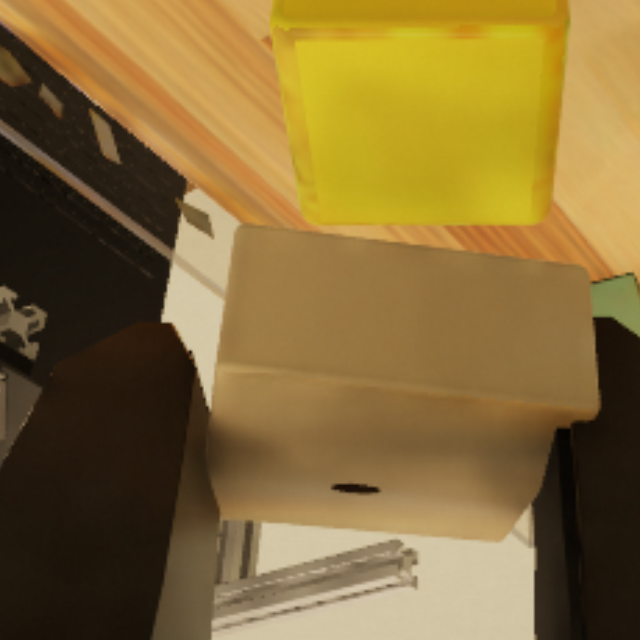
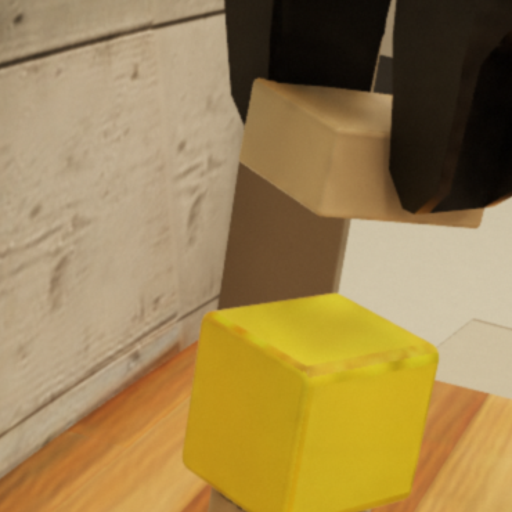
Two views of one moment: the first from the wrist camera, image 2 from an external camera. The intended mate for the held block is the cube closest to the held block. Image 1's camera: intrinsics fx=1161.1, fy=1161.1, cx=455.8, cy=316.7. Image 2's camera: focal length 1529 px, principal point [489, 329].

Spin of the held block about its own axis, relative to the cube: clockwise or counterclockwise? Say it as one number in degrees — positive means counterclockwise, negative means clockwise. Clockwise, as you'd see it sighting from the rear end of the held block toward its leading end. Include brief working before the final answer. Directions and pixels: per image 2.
Across its leading end, its midline runs from [275, 188] to [434, 202]
Matched to the cube, that would run from [286, 194] to [422, 196]
So it's rolled about 13° clockwise
Answer: -13

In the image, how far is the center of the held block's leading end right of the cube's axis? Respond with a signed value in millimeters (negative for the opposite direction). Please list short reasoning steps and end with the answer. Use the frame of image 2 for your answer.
Leading end at [357, 195], cube at [324, 326]
Gap along the axis ≈ 24.0 mm
Pushed straight on, it lands at [333, 332]
Its miss has a component of 9.6 px right
Scale that way ≈ 6.04 px/mm
Offset = 9.6 / 6.04 = 1.6 mm
Answer: 1.6

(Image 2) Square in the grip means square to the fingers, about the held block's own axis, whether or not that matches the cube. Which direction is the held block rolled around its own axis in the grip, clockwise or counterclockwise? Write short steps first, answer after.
Across its leading end, its midline runs from [275, 188] to [434, 202]
Square in the fingers, that would run from [284, 193] to [424, 197]
So it's rolled about 11° clockwise
Answer: clockwise

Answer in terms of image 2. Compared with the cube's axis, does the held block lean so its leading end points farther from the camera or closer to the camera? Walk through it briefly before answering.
Leading end at [357, 195]
10 mm back along its center line: [370, 135]
If it were straight, that would be at [367, 135]
The difference has a component of 0.9 px farther from the camera
At about 1.51 px/mm, that's 0.9 / 1.51 = 0.6 mm
Its rear end leans asin(0.6 / 10) = 3° that way, so its leading end points closer to the camera
Answer: closer

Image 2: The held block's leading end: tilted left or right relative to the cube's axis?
left

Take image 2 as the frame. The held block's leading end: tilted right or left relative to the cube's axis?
left

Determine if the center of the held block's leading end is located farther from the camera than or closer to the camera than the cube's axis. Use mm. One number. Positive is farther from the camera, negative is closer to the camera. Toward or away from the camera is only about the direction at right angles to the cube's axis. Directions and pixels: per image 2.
-2.2

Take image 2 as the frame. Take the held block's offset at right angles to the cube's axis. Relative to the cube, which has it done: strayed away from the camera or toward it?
toward
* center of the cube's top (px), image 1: [422, 142]
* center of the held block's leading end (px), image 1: [386, 330]
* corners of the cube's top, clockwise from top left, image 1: [271, 31], [568, 34], [545, 233], [302, 230]
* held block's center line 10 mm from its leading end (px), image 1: [384, 428]
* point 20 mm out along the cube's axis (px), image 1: [417, 297]
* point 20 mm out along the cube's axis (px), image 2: [344, 213]
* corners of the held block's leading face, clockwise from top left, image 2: [236, 161], [390, 176], [481, 230], [318, 217]
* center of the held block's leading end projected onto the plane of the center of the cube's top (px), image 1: [396, 139]

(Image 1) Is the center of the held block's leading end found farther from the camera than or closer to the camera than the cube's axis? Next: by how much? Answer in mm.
closer, 0.2 mm

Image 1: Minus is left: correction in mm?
2.7 mm

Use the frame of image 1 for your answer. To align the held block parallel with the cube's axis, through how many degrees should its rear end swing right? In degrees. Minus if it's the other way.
-1
